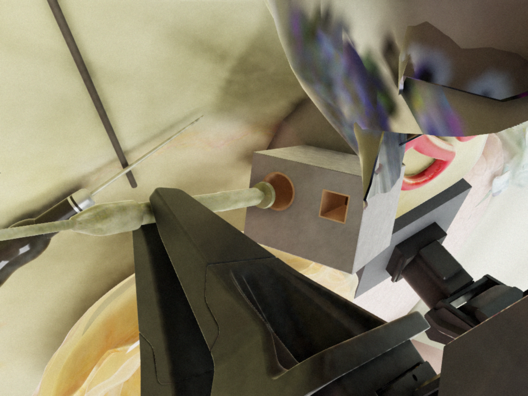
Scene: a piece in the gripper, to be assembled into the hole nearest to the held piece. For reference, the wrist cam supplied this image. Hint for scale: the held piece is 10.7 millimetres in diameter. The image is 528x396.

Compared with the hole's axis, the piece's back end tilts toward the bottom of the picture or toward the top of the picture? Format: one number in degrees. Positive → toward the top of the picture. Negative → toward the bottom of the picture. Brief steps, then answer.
Leading end at (266, 194)
50 mm back along its center line: (182, 207)
If it were straight, that would be at (184, 218)
The difference has a component of 11.1 px toward the top of the picture
At about 3.2 px/mm, that's 11.1 / 3.2 = 3.5 mm
Its back end leans asin(3.5 / 50) = 4° that way, so its leading end points toward the bottom of the picture
Answer: 4
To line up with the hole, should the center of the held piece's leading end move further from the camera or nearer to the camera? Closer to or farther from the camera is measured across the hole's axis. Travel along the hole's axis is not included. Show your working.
Leading end at (266, 194), hole at (277, 191)
Gap along the axis ≈ 5.3 mm
Pushed straight in, it lands at (273, 192)
Its miss has a component of 4.5 px further from the camera
Scale that way ≈ 2.09 px/mm
Offset = 4.5 / 2.09 = 2.2 mm
Answer: Nearer
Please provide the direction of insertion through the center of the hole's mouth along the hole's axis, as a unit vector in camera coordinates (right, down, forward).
[0.52, -0.15, 0.84]
